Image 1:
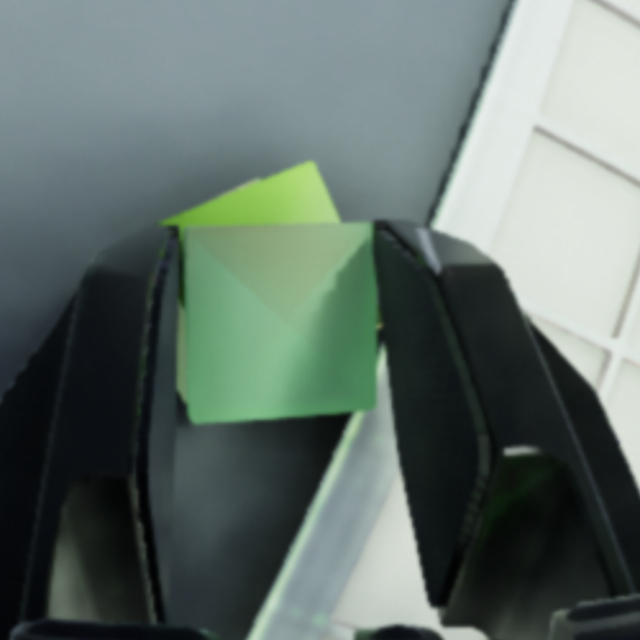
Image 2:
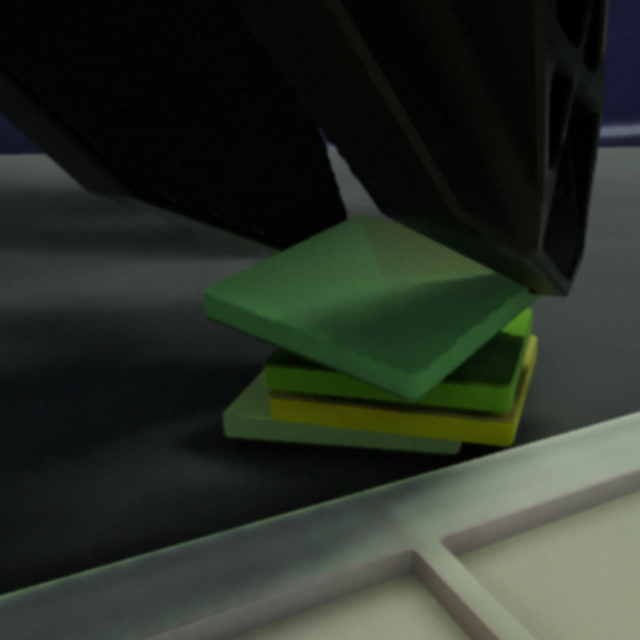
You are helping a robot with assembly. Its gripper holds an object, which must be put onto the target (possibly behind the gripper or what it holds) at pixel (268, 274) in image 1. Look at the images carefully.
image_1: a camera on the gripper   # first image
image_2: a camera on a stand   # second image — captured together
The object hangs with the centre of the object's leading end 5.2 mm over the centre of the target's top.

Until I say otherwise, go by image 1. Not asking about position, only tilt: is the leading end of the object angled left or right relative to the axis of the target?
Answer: left
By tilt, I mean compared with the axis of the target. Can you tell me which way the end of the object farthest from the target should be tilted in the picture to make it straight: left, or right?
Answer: Left
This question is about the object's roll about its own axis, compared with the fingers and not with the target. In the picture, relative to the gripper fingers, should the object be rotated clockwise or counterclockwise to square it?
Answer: It should be rotated clockwise.
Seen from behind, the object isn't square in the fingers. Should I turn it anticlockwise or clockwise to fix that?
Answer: clockwise
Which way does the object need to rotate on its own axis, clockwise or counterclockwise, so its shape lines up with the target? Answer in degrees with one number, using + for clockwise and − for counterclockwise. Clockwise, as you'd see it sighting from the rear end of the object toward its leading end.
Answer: -20.8
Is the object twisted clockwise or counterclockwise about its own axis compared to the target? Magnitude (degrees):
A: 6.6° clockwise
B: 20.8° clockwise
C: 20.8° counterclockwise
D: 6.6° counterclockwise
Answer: B
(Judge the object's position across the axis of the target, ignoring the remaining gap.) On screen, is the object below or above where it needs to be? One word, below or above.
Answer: below
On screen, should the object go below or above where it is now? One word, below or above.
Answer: above
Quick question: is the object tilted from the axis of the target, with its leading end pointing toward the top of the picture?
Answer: yes
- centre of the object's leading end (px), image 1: (279, 319)
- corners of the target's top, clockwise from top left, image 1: (147, 225), (313, 157), (386, 322), (219, 395)
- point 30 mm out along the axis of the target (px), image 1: (297, 248)
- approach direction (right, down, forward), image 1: [-0.07, 0.15, 0.99]
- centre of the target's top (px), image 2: (413, 331)
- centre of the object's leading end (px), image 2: (383, 304)
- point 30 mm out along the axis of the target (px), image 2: (414, 61)
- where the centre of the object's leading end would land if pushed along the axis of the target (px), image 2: (383, 349)
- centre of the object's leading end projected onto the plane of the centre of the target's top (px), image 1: (275, 321)
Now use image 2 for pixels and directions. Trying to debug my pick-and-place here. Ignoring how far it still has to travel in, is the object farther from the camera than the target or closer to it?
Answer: Closer
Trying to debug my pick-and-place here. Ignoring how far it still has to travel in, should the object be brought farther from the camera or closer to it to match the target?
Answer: Farther
